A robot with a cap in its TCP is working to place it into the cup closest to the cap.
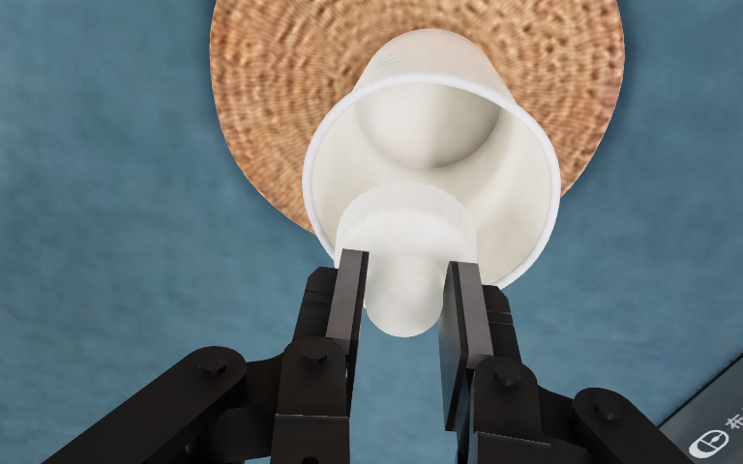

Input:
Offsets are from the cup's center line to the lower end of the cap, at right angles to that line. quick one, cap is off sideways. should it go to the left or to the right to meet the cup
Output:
to the right
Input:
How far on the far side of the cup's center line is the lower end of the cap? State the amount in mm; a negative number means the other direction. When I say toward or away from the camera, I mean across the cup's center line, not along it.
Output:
+8.3
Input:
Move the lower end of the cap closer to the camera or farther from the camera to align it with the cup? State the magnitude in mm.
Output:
closer, 8.3 mm
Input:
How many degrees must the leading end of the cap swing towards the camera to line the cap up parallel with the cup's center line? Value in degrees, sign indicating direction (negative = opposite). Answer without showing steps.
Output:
-7
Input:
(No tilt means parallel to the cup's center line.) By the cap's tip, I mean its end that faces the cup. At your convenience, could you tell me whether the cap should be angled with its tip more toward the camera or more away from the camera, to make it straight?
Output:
Away
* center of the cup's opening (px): [428, 201]
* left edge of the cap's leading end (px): [337, 238]
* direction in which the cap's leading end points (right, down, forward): [0.06, -0.60, 0.80]
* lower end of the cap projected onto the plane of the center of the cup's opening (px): [406, 227]
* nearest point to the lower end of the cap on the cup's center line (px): [428, 212]
